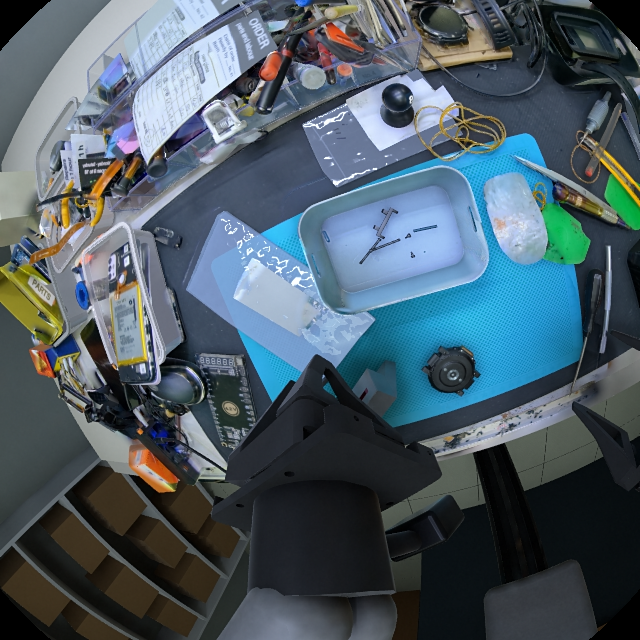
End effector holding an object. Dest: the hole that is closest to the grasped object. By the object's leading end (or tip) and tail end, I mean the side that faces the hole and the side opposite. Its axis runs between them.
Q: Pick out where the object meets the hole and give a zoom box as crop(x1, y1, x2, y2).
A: crop(300, 340, 420, 460)
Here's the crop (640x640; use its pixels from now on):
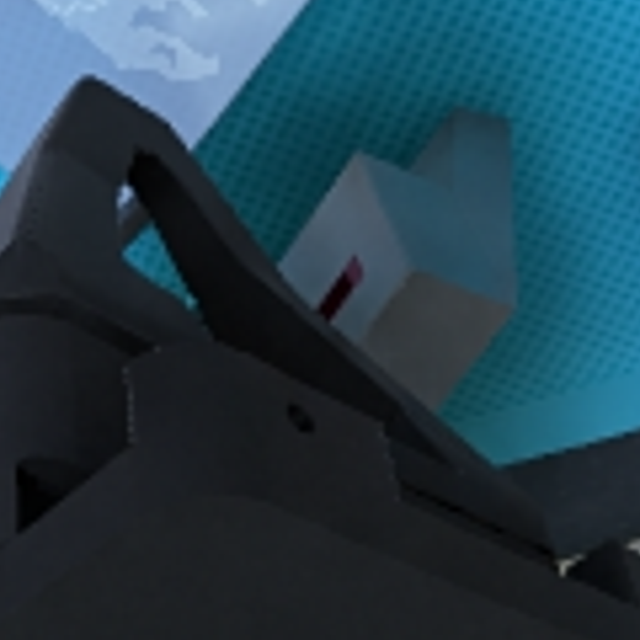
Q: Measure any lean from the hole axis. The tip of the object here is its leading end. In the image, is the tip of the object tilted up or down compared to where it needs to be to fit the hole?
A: down
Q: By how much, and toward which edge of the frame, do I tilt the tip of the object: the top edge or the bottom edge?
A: 10° toward the top edge
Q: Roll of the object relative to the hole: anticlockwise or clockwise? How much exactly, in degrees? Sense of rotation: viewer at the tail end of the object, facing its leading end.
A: clockwise, 1°
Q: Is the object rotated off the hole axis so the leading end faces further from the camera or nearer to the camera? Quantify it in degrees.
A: 0°
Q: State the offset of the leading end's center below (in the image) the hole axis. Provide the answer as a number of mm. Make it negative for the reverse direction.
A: -3.8
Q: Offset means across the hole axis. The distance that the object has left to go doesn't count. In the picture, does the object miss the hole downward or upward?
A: It misses upward in the picture.
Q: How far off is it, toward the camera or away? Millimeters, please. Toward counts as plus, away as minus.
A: +15.6 mm
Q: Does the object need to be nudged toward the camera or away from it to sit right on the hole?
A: Away from it
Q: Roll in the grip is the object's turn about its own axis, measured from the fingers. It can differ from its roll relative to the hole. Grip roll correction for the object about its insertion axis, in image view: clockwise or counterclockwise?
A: clockwise
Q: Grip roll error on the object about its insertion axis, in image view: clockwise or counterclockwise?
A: counterclockwise
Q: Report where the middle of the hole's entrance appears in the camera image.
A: [300, 346]
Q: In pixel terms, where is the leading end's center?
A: [154, 263]
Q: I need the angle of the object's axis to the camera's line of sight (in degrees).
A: 69°
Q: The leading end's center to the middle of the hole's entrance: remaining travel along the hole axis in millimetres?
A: 33.3 mm
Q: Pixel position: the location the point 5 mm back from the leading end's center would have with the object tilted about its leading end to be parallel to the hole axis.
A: [121, 250]
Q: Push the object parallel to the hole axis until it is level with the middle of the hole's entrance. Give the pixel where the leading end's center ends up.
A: [358, 340]
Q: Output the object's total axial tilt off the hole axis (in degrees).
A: 10°
